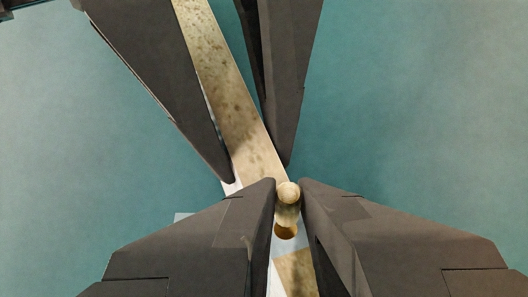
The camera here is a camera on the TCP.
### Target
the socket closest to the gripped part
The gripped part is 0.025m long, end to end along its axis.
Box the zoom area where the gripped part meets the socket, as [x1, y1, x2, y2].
[230, 130, 360, 260]
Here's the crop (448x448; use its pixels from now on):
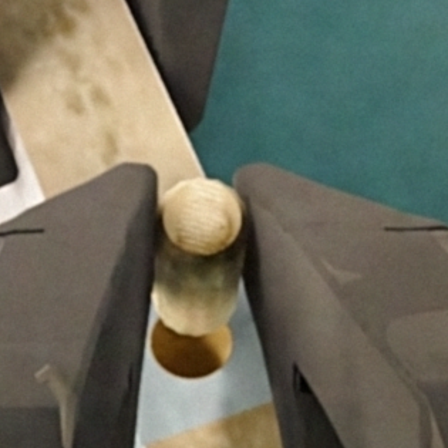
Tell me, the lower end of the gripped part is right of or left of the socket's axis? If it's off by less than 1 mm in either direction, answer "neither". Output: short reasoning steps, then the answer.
Lower end at (194, 298), socket at (190, 341)
Gap along the axis ≈ 5.3 mm
Pushed straight in, it lands at (193, 324)
Its miss has a component of 1.5 px right
Scale that way ≈ 10.35 px/mm
Offset = 1.5 / 10.35 = 0.1 mm
Answer: neither
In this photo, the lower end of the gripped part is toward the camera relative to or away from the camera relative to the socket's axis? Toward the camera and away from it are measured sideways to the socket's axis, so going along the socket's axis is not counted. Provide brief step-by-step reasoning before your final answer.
Lower end at (194, 298), socket at (190, 341)
Gap along the axis ≈ 5.3 mm
Pushed straight in, it lands at (193, 324)
Its miss has a component of 17.6 px away from the camera
Scale that way ≈ 9.32 px/mm
Offset = 17.6 / 9.32 = 1.9 mm
Answer: Away
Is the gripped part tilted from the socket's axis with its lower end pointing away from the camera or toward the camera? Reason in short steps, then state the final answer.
If it were straight, the gripped part would be seen about 28° from end-on
It's seen about 16° from end-on
Its tail end leans 28 - 16 = 12° toward the camera, so its lower end points away from the camera
Answer: Away
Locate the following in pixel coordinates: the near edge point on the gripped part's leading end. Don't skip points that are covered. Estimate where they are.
(192, 339)
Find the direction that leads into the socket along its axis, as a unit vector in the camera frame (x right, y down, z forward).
[0.01, 0.57, 0.82]
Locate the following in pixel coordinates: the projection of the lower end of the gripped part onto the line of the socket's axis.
(192, 316)
